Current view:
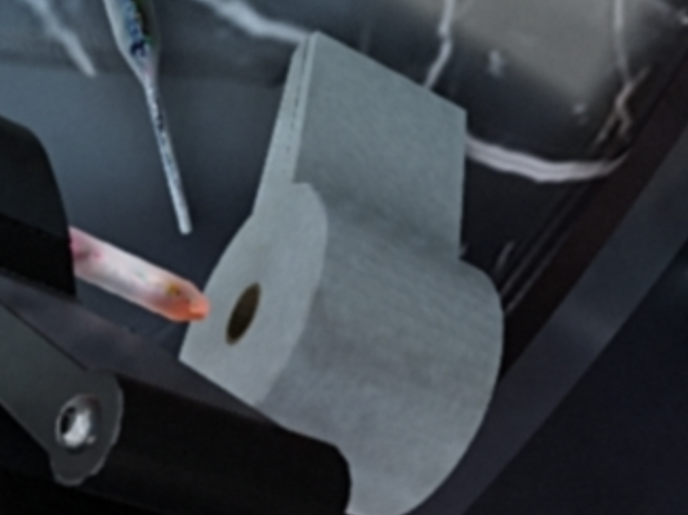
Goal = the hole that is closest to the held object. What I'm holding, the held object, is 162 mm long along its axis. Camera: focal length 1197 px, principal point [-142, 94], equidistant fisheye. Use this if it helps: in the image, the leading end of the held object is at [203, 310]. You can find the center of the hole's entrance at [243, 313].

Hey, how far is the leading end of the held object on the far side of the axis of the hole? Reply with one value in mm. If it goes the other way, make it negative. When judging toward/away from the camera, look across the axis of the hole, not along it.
3.4
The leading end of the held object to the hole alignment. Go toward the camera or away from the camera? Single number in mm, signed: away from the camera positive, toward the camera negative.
-3.4
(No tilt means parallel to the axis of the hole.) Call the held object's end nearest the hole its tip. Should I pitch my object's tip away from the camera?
No.
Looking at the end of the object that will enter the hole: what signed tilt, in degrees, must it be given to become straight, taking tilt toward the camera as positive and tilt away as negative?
9.9°
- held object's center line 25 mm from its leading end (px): [89, 259]
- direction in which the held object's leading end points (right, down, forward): [0.89, 0.42, 0.17]
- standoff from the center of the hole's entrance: 6.2 mm
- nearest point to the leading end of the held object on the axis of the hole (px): [214, 300]
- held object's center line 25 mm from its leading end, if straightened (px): [83, 256]
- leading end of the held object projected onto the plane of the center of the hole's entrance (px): [231, 323]
